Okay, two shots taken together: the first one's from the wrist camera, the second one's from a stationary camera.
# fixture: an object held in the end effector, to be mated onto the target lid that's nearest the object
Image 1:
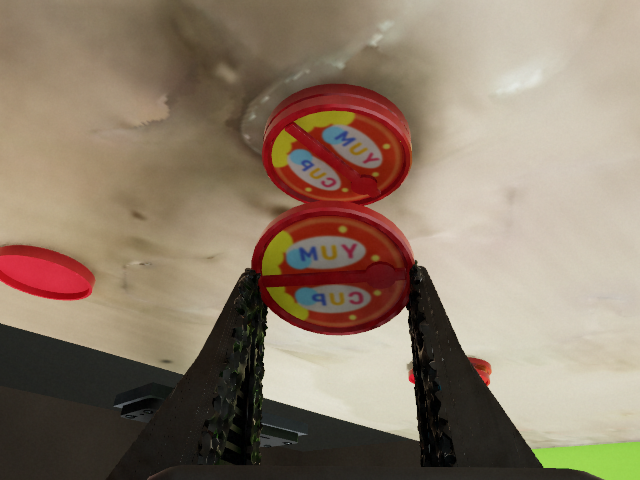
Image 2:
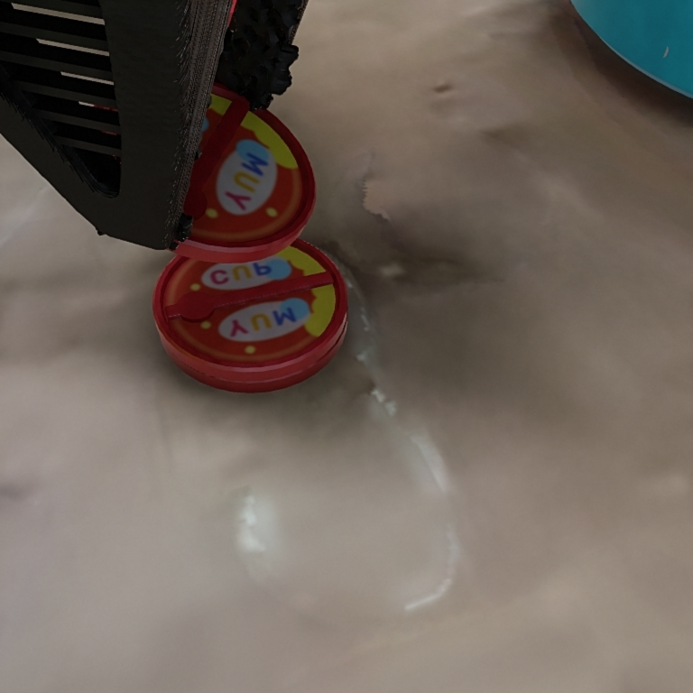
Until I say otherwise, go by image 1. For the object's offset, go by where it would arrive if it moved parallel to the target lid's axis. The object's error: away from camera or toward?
Away from the camera.
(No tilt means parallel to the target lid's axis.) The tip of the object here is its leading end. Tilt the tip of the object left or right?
Left
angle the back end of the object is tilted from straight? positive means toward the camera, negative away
+21.3°
